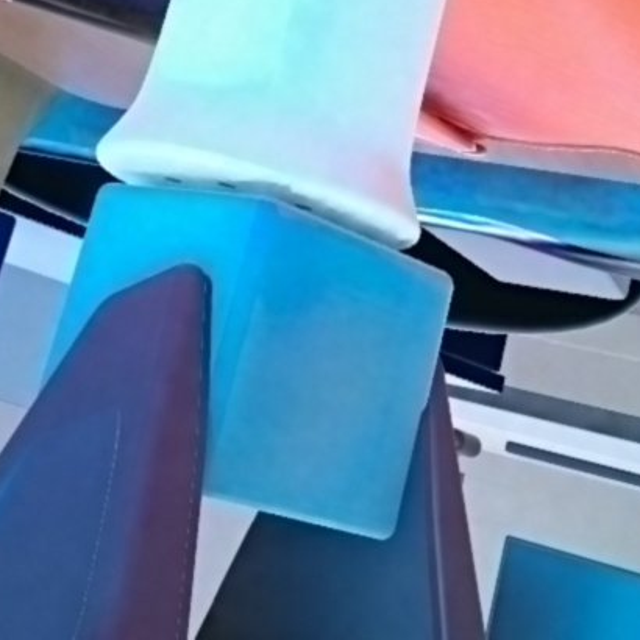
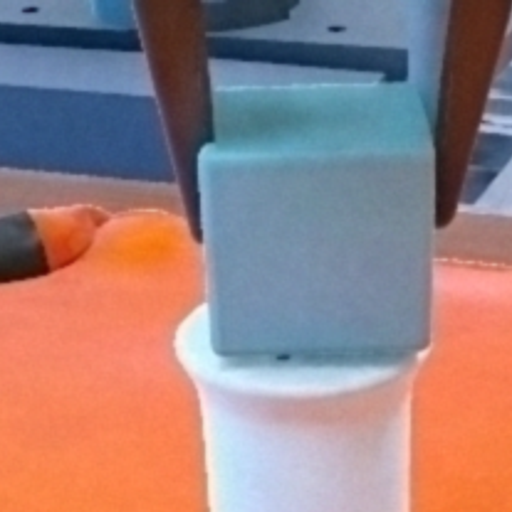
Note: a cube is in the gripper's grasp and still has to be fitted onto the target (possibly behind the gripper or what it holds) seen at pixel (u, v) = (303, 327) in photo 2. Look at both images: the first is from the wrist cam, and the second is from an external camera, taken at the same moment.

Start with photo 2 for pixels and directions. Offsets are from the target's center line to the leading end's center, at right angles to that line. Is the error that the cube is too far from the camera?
Yes

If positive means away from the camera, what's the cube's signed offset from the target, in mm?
+1.4 mm

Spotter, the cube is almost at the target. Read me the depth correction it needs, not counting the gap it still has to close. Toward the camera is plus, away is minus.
+1.4 mm

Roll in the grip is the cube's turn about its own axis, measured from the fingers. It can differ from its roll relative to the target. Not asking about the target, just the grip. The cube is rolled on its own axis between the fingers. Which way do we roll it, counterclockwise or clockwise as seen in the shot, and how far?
Counterclockwise, 5°

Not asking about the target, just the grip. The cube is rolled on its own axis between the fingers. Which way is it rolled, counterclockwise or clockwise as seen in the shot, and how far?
Clockwise, 5°

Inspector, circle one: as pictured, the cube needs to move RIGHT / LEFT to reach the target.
Left

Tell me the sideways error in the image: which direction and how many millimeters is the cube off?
Right, 2.0 mm

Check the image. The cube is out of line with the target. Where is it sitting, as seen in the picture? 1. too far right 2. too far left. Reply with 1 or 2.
1
